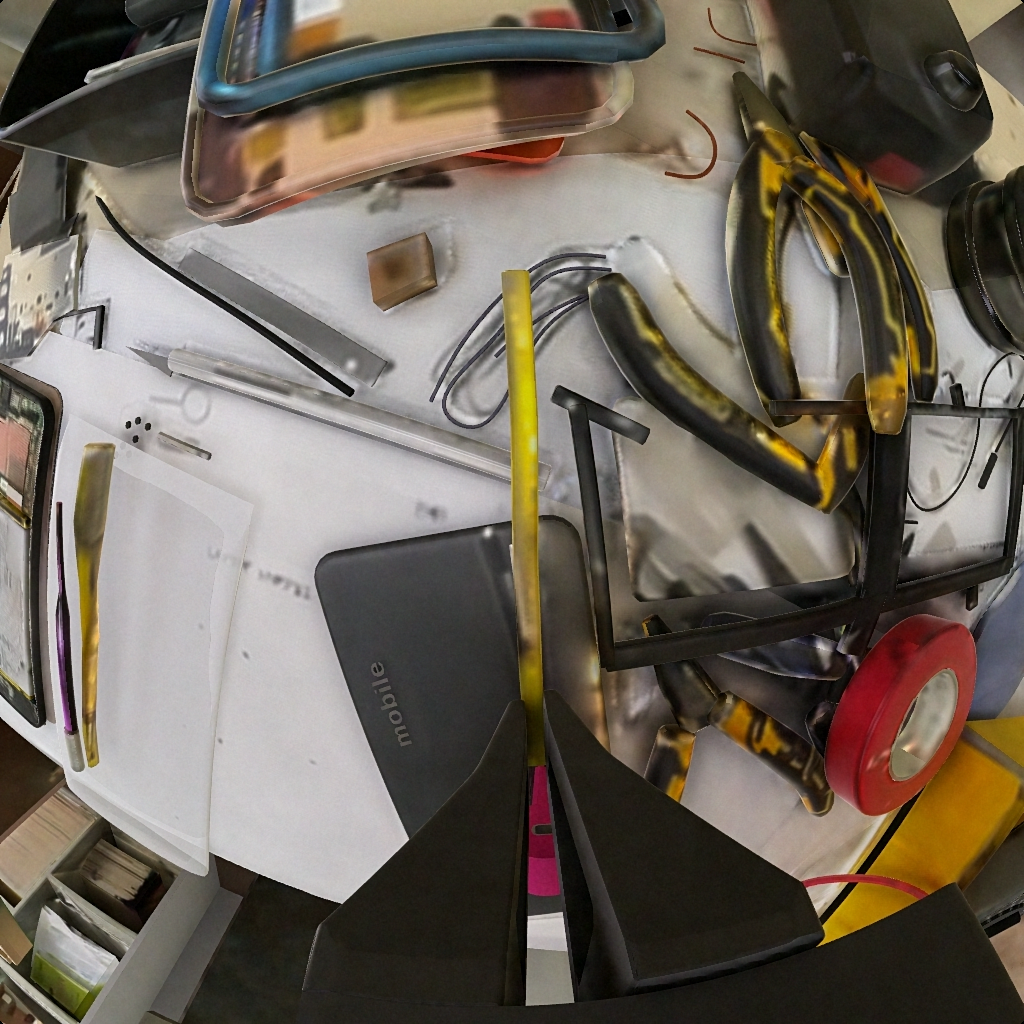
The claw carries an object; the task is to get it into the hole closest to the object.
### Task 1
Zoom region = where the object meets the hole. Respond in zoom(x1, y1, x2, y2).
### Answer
zoom(430, 650, 640, 860)
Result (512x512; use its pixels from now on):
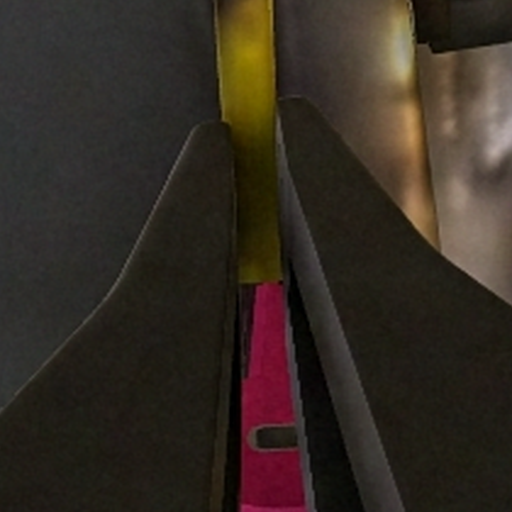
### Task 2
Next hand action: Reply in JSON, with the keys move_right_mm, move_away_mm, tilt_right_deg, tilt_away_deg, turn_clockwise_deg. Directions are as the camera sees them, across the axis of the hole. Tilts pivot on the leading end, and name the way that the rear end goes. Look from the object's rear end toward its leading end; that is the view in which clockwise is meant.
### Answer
{"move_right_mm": 1.6, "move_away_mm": -0.5, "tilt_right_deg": -1, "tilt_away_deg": 6, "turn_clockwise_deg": 0}
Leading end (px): [259, 277]
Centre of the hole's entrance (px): [282, 437]
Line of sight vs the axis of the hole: 44 degrees
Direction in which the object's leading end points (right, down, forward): [0.05, 0.96, 0.27]
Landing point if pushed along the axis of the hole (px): [268, 434]
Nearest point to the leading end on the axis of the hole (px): [275, 279]
